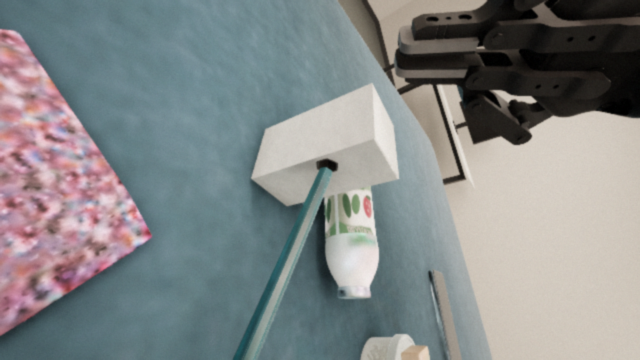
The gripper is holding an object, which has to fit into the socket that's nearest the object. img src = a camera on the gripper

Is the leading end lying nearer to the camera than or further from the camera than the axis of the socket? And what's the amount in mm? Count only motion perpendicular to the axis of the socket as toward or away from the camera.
3 mm nearer

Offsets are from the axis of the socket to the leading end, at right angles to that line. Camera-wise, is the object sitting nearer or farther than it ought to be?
nearer

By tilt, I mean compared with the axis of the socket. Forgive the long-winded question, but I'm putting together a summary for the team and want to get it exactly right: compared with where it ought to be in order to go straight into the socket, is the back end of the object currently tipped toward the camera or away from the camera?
Toward

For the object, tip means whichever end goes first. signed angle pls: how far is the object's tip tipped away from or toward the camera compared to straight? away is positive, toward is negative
+5°

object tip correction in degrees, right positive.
-14

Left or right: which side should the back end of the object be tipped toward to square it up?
Right

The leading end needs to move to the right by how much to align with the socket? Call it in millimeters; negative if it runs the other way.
0
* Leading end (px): (326, 171)
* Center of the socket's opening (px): (327, 166)
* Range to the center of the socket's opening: 14.2 cm
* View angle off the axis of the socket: 52°
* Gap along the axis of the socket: 6 mm
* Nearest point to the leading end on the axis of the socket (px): (326, 174)
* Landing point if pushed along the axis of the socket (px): (327, 163)
